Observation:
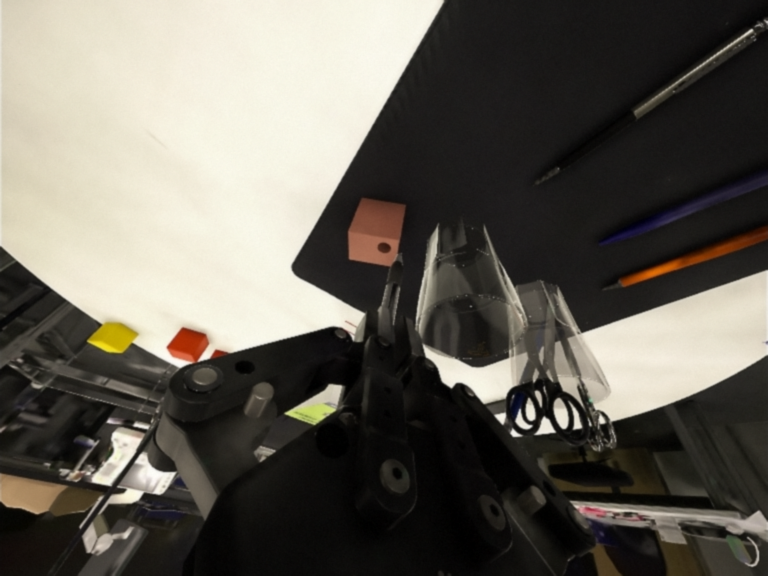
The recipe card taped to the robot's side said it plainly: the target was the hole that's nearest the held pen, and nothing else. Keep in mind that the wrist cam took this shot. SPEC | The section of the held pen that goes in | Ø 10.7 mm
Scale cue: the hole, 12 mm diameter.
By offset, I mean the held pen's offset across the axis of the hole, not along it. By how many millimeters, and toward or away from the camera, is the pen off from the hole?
10.3 mm toward the camera.

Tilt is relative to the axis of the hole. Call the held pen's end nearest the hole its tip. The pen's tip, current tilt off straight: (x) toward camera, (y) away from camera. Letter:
y

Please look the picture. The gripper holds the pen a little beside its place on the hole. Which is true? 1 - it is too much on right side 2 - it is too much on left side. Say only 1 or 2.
1

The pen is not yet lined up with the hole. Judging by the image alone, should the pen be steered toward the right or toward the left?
Toward the left
